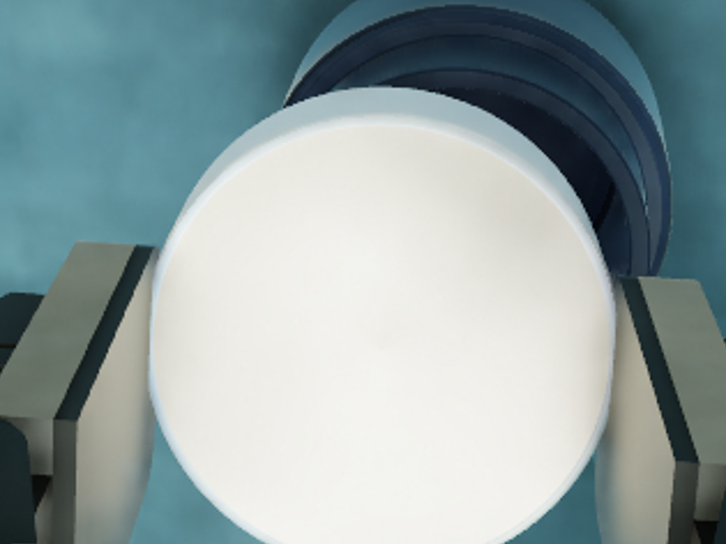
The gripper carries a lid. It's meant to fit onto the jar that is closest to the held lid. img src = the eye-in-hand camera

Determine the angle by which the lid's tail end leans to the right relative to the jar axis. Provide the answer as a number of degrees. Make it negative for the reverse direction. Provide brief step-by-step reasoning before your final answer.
Leading end at x=383, y=305
10 mm back along its center line: x=380, y=341
If it were straight, that would be at x=373, y=355
The difference has a component of 5.5 px to the right
At about 11.85 px/mm, that's 5.5 / 11.85 = 0.5 mm
Its tail end leans asin(0.5 / 10) = 3° that way, so its leading end points to the left
Final answer: 3
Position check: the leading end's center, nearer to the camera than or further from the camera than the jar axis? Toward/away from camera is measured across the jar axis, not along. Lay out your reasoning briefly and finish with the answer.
Leading end at x=383, y=305, jar at x=458, y=249
Gap along the axis ≈ 10.6 mm
Pushed straight on, it lands at x=392, y=258
Its miss has a component of 20.2 px further from the camera
Scale that way ≈ 9.74 px/mm
Offset = 20.2 / 9.74 = 2.1 mm
Final answer: Further
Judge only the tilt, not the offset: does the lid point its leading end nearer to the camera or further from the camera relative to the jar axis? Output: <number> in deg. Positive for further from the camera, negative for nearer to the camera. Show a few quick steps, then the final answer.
If it were straight, the lid would be seen about 25° from end-on
It's seen about 17° from end-on
Its tail end leans 25 - 17 = 8° nearer to the camera, so its leading end points further from the camera
Final answer: 8
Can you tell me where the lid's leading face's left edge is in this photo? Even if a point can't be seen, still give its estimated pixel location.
x=163, y=270
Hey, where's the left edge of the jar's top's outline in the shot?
x=270, y=217
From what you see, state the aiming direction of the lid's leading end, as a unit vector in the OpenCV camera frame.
[0.05, -0.14, 0.99]
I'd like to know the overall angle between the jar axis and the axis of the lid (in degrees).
8
